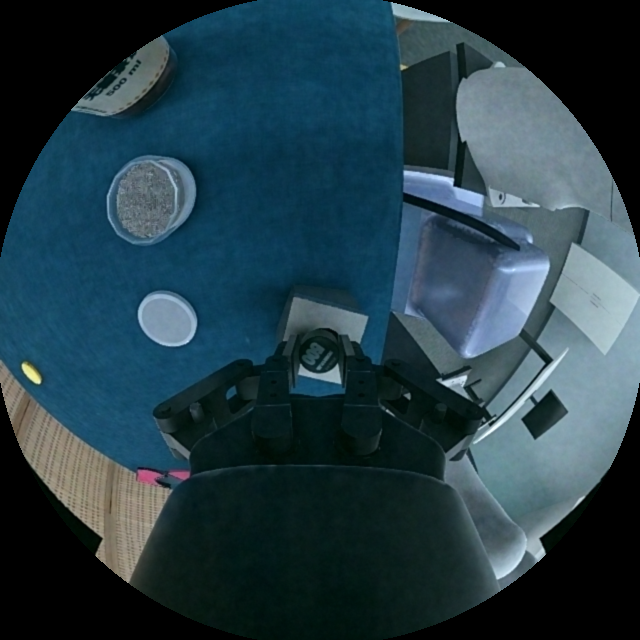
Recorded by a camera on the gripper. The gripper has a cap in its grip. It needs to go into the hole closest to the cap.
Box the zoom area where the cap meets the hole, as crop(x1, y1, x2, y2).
crop(270, 290, 370, 390)
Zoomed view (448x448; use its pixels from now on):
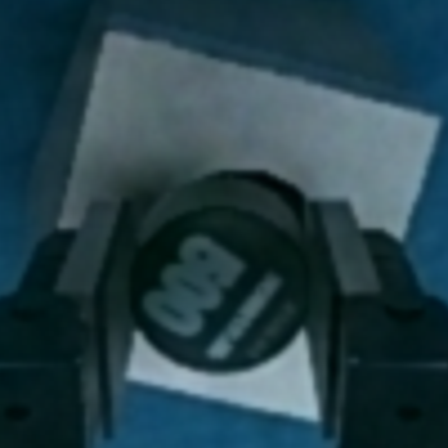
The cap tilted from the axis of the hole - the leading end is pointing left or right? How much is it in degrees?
right, 2 degrees
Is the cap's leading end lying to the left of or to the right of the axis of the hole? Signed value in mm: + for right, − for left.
-3.3
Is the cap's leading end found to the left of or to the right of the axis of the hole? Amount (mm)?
left, 3.3 mm
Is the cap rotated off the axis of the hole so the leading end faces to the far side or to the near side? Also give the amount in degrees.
near side, 4 degrees
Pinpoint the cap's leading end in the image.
(220, 256)
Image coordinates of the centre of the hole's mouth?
(240, 252)
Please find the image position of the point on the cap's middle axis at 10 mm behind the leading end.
(220, 282)
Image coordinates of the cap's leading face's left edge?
(136, 264)
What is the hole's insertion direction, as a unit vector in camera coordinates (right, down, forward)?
[-0.03, -0.21, 0.98]
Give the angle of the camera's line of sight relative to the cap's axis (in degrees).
23 degrees
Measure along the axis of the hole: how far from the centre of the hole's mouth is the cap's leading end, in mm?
2.7 mm
